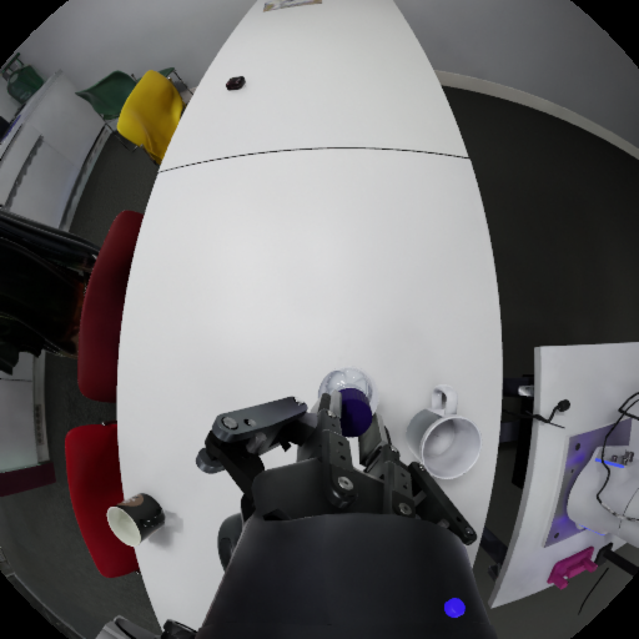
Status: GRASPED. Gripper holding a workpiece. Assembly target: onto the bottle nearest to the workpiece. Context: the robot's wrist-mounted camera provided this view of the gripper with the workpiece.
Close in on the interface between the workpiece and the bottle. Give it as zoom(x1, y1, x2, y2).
zoom(270, 350, 400, 480)
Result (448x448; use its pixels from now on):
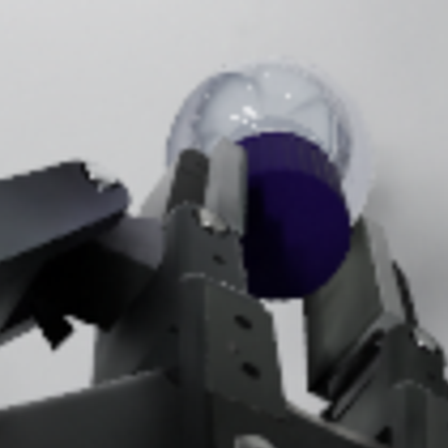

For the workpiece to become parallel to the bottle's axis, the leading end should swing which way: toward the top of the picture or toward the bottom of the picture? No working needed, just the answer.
down

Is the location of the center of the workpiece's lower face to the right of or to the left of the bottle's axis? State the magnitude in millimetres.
0 mm
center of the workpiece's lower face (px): (272, 192)
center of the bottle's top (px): (271, 176)
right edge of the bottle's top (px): (333, 175)
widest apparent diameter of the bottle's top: 123 px
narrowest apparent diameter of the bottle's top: 117 px
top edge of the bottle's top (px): (271, 116)
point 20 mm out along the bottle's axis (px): (273, 186)

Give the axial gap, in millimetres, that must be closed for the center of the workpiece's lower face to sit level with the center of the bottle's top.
Hard to tell from nearly end-on: roughly 20 to 45 mm. A side view would help.
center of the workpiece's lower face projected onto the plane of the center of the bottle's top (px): (270, 175)
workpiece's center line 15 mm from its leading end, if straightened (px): (273, 202)
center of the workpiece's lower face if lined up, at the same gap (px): (274, 194)
